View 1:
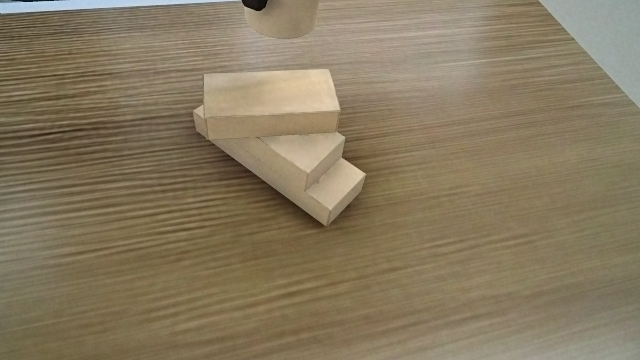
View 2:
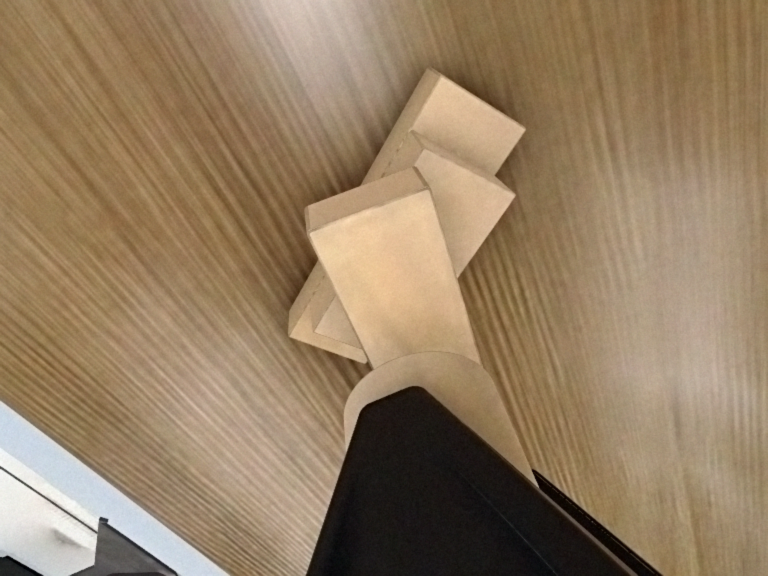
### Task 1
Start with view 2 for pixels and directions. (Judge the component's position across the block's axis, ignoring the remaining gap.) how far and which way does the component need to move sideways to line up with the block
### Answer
4 mm right
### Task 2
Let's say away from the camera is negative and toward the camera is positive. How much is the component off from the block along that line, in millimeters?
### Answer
+3 mm
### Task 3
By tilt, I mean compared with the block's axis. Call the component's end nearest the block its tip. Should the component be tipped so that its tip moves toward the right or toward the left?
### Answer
Its tip should move toward the left.
